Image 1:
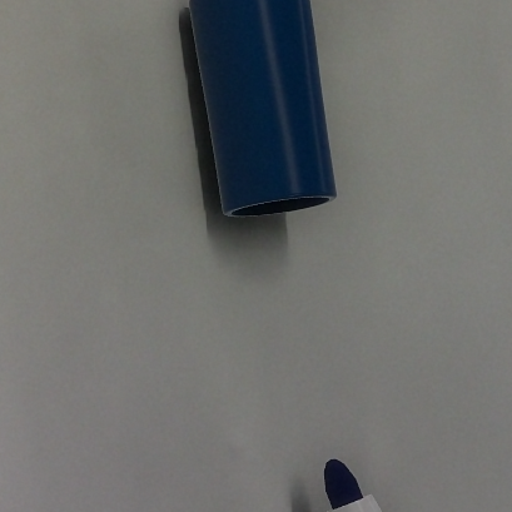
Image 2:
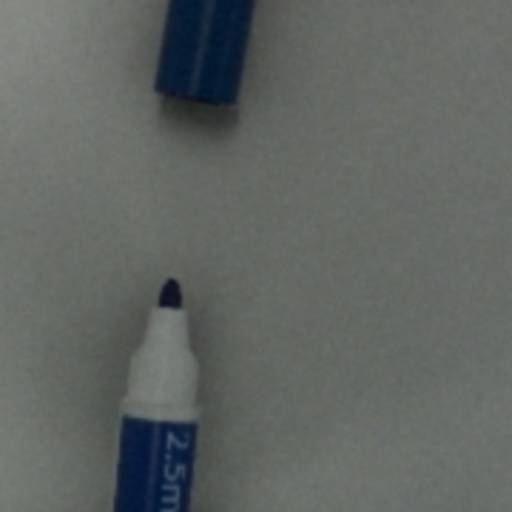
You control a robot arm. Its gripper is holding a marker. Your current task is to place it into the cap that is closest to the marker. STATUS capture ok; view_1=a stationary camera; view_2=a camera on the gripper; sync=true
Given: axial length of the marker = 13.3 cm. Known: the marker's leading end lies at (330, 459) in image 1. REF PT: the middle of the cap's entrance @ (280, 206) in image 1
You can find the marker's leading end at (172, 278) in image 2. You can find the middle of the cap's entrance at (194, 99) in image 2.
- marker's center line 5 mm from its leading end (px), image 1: (345, 496)
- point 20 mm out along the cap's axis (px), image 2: (176, 202)
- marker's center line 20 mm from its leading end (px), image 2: (163, 381)
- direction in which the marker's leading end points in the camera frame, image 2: [0.09, -0.99, -0.07]
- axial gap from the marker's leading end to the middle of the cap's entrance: 35 mm
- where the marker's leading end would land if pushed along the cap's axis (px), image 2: (204, 101)
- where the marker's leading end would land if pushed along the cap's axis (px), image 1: (291, 205)

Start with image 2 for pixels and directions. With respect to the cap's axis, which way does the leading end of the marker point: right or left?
left

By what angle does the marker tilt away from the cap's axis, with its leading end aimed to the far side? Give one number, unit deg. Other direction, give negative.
14

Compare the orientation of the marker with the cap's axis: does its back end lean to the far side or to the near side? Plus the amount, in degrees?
14° to the near side

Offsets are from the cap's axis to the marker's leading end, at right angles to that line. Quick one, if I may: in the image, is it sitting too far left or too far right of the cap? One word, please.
right

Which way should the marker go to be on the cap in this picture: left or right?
left

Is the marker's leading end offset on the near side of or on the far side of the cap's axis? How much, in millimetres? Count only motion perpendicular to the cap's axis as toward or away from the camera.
0 mm
